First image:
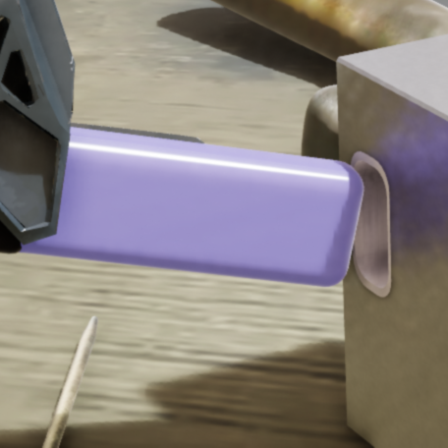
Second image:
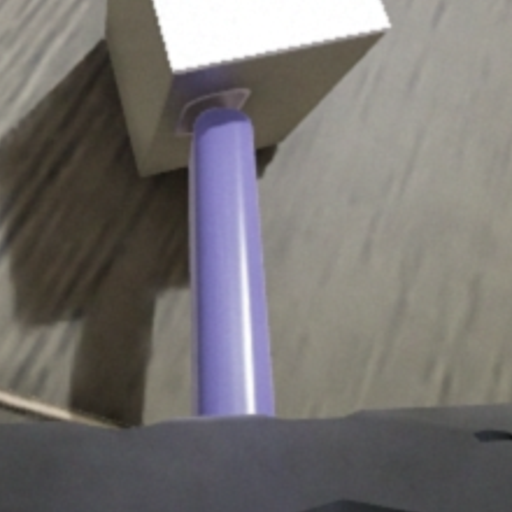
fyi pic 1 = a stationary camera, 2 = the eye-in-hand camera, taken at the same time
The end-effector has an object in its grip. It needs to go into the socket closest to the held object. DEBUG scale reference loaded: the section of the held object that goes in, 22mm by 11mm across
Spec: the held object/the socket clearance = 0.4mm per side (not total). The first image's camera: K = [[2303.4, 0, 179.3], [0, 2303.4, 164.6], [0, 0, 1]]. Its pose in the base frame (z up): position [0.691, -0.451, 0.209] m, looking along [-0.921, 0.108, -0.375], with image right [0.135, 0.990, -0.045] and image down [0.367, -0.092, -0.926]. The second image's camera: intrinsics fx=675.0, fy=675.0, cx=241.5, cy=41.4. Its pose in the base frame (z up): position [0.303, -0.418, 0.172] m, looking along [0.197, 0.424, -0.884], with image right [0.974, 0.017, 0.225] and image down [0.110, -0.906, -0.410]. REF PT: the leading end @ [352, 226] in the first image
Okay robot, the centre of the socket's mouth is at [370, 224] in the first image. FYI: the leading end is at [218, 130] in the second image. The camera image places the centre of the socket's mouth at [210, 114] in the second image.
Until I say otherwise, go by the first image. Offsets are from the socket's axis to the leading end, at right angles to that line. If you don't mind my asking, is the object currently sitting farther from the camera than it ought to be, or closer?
closer

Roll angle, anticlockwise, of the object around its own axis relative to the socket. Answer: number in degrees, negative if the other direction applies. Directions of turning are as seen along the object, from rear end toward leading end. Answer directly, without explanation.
2

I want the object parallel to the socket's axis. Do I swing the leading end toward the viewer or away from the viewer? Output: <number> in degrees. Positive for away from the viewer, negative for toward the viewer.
9

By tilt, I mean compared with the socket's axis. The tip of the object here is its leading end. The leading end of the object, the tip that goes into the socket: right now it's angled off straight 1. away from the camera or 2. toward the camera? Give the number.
2

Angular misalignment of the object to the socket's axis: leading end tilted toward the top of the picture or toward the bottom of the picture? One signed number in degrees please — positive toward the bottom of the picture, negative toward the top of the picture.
20

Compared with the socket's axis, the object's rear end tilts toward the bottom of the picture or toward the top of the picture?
up

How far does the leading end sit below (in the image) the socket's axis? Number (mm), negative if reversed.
-0.4

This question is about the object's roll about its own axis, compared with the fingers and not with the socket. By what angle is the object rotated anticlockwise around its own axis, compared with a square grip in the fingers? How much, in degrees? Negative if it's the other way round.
-7
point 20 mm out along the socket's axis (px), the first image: [270, 248]
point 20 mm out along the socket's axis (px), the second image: [238, 211]
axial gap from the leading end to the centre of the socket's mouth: 3.9 mm
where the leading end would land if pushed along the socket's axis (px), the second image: [213, 112]
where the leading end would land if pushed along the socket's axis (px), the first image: [372, 221]

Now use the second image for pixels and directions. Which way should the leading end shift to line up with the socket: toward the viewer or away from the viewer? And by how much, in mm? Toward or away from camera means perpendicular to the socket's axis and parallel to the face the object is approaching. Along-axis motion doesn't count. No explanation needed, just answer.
0.5 mm away
